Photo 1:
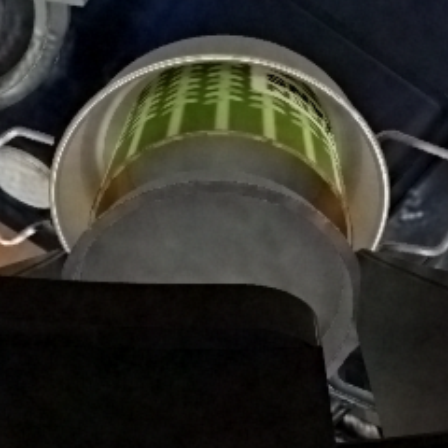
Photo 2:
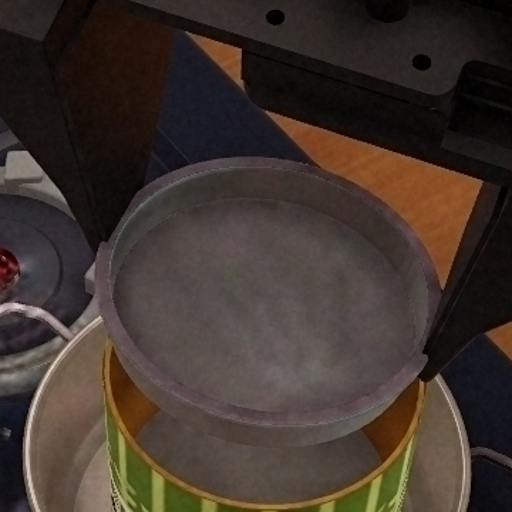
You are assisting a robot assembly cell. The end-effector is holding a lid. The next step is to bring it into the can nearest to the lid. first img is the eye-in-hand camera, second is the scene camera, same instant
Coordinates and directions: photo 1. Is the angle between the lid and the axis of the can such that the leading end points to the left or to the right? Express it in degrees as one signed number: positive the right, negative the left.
-3
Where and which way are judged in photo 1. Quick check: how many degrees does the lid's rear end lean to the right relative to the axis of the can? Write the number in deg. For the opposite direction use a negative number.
3
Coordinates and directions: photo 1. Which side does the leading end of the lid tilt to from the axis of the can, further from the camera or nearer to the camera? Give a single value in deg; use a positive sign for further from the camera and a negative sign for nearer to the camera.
4
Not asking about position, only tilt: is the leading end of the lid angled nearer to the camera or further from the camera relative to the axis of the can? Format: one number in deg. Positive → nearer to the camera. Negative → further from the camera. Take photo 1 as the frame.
-4
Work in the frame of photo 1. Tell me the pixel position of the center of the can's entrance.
(219, 247)
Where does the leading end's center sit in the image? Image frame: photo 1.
(211, 287)
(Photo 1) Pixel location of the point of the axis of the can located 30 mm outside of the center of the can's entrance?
(214, 327)
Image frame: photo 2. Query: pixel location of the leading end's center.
(262, 316)
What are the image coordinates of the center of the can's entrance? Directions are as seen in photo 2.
(263, 367)
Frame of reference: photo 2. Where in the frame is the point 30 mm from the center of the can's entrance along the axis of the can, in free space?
(273, 270)
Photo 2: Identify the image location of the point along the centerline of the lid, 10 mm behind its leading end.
(269, 282)
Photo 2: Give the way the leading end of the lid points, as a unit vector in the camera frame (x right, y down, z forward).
[-0.08, 0.70, 0.71]
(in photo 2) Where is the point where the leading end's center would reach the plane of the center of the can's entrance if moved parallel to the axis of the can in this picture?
(258, 365)
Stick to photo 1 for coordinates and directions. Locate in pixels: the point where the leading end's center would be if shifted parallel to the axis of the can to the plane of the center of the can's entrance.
(214, 247)
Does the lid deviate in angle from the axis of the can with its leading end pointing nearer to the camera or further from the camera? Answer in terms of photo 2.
Nearer
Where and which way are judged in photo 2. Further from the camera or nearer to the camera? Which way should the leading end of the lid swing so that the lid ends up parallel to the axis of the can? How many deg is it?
2 degrees further
